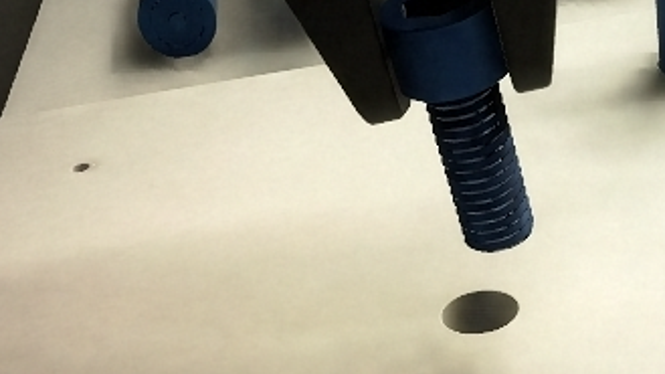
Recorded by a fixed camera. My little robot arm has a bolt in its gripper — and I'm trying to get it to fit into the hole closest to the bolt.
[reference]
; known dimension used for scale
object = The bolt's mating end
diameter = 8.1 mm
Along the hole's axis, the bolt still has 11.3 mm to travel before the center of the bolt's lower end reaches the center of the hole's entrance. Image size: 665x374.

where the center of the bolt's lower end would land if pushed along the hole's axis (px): [512, 317]

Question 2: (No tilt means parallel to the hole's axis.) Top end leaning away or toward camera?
toward

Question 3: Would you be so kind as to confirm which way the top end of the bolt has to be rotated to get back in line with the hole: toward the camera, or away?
Away

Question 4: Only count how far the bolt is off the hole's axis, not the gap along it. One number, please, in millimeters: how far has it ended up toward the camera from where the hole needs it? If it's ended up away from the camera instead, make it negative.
+2.3 mm

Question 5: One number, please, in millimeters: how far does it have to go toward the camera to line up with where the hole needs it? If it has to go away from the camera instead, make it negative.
-2.3 mm
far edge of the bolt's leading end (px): [496, 214]
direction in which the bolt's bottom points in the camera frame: [0.20, 0.76, 0.61]
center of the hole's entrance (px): [479, 311]
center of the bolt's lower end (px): [500, 233]

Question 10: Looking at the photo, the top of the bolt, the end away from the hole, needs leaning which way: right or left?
right

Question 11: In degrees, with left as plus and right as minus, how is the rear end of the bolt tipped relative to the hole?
+6°
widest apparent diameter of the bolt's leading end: 73 px
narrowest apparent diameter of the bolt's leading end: 39 px
